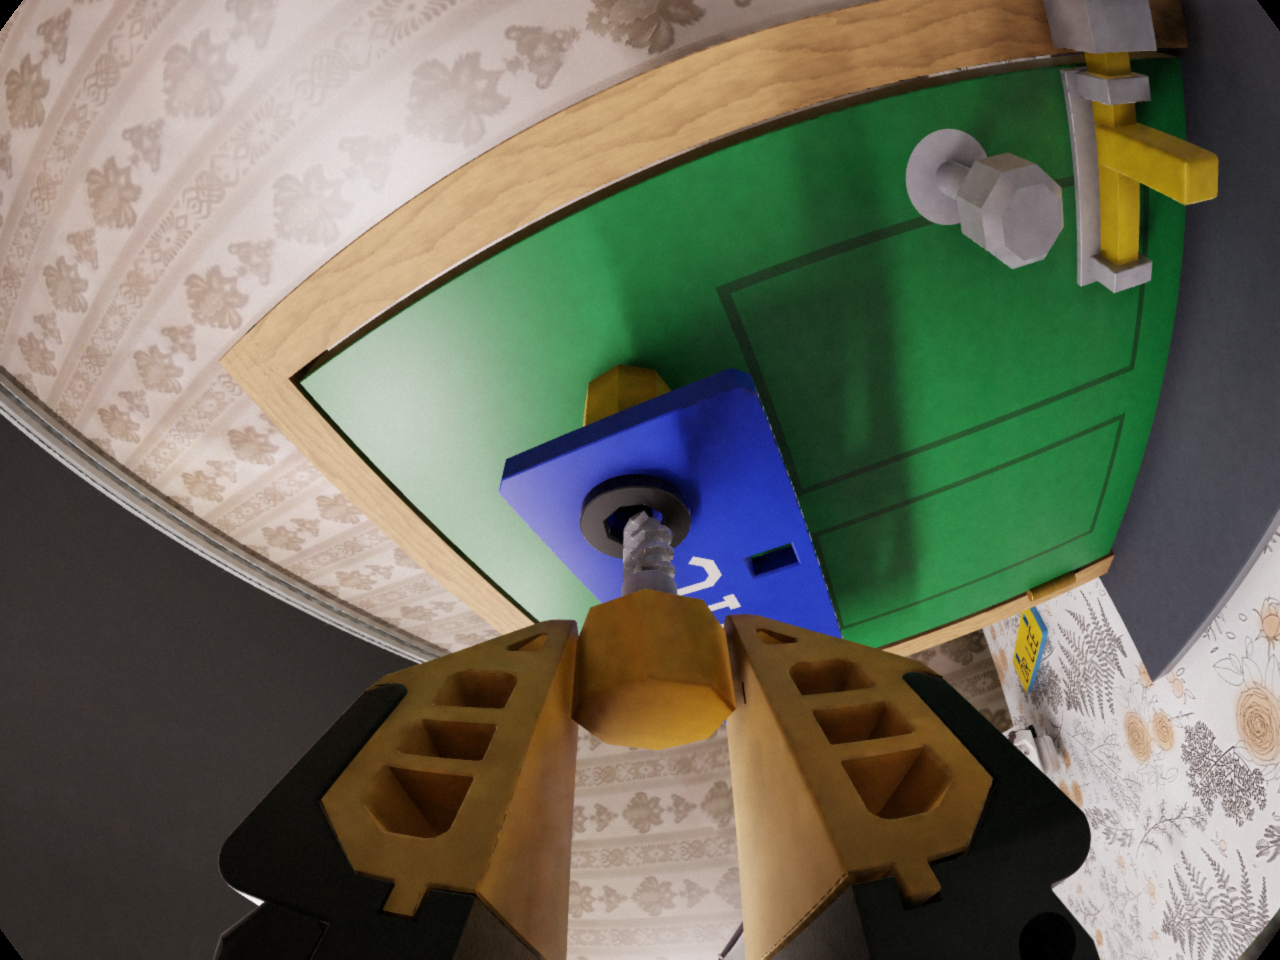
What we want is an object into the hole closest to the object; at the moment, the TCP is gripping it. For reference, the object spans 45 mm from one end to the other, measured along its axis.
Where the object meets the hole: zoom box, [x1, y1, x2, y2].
[530, 410, 820, 700]
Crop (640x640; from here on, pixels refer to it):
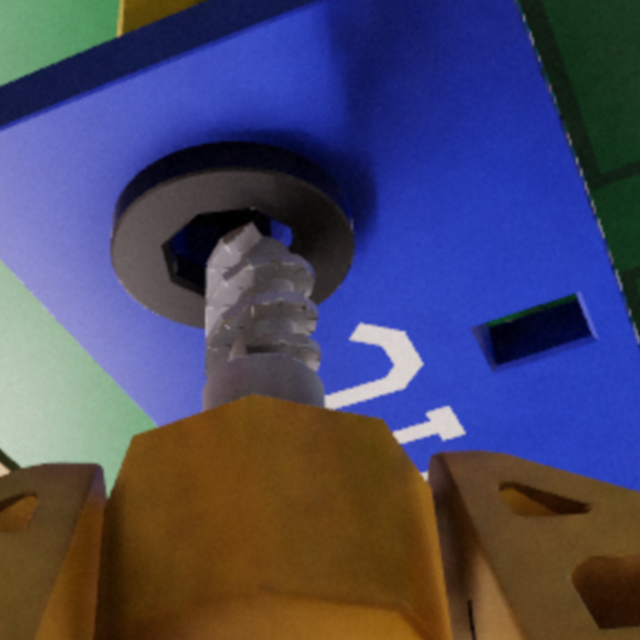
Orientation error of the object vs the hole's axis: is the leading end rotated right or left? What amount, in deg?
Right, 1 degree
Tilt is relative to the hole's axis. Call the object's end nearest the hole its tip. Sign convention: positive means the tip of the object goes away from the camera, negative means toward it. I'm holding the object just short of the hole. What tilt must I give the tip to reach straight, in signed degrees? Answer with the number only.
-6
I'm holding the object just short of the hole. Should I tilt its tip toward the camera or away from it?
Toward the camera.
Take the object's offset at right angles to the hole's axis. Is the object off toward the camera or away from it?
toward
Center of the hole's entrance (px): (232, 256)
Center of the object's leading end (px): (259, 257)
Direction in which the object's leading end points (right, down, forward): [-0.01, -0.60, 0.80]
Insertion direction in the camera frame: [-0.03, -0.69, 0.73]
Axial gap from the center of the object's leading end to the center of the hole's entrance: 1.6 mm
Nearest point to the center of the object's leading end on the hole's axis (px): (232, 269)
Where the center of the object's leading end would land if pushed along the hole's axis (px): (258, 245)
